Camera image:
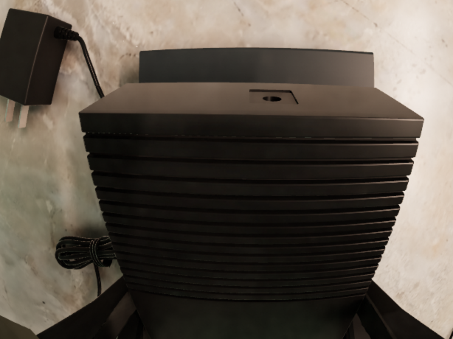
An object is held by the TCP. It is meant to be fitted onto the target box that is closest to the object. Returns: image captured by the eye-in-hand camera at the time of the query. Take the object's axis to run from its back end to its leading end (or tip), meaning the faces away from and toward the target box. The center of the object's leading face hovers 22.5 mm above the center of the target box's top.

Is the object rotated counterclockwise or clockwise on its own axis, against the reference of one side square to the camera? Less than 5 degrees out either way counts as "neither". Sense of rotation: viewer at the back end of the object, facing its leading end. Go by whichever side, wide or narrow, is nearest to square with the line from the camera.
neither
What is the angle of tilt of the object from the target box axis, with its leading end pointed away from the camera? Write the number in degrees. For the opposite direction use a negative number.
-16
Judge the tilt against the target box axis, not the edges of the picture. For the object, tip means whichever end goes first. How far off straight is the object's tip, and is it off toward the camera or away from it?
16°, toward the camera
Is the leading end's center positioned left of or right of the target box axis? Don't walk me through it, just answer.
Left
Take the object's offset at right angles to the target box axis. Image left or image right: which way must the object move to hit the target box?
Image right
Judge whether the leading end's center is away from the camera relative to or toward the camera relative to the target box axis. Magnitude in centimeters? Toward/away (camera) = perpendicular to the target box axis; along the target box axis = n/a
0.6 cm away
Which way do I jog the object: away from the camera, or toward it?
toward
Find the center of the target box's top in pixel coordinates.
[256, 233]
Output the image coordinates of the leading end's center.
[247, 272]
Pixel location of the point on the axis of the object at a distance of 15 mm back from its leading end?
[246, 305]
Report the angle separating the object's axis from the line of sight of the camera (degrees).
50
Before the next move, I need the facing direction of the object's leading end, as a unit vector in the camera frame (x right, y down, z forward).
[0.03, -0.36, 0.93]
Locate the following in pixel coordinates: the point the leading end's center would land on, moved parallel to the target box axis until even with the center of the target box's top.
[247, 245]
